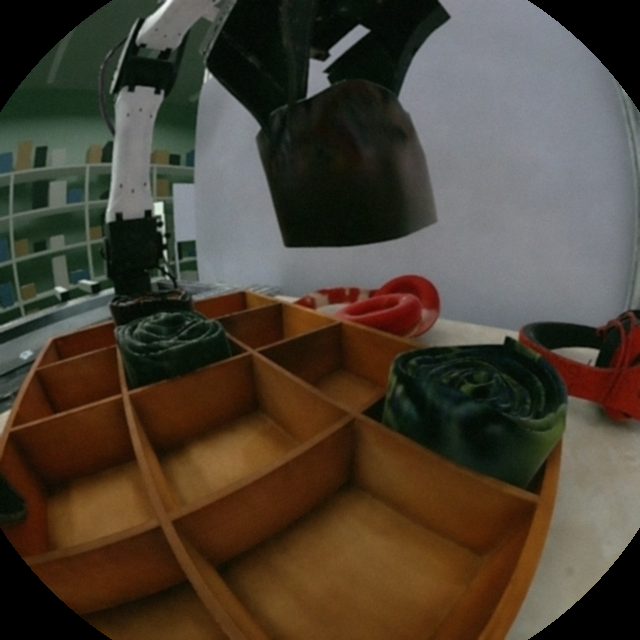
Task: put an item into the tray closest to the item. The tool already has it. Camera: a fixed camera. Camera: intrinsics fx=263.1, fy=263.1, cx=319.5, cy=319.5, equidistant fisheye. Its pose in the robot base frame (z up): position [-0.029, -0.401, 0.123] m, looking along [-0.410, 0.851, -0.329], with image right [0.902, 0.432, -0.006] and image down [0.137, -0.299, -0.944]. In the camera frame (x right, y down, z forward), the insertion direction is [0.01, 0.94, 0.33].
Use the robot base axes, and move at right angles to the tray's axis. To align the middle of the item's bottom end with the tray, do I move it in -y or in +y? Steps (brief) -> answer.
Move right ≈ -6.5 mm, along [0.95, 0.31, 0.00]
Move away from the camera ≈ -8.5 mm, along [-0.31, 0.95, 0.00]
y: -6.5 × 0.31 + -8.5 × 0.95 = -10.1 mm
Final answer: -y

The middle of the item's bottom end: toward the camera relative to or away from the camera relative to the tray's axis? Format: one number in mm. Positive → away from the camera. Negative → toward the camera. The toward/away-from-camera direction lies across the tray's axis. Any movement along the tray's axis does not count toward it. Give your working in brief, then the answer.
Lower end at (360, 229), tray at (346, 352)
Gap along the axis ≈ 74.4 mm
Pushed straight in, it lands at (356, 347)
Its miss has a component of 5.8 px away from the camera
Scale that way ≈ 0.68 px/mm
Offset = 5.8 / 0.68 = 8.5 mm
Final answer: 8.5

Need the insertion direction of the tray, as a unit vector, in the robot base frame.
[0.00, 0.00, -1.00]

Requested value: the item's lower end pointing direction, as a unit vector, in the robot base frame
[0.12, 0.20, -0.97]

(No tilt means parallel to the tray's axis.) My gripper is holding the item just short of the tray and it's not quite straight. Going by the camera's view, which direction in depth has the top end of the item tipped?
Toward the camera

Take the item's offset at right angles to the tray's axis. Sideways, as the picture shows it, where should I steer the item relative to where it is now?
Further left

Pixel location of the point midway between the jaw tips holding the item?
(349, 141)

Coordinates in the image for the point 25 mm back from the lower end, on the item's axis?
(352, 188)

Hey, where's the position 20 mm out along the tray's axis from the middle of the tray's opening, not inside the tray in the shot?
(347, 322)

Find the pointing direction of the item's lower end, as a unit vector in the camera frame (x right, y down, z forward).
[0.20, 0.88, 0.44]

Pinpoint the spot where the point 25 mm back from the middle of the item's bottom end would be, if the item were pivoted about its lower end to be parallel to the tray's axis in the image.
(360, 188)
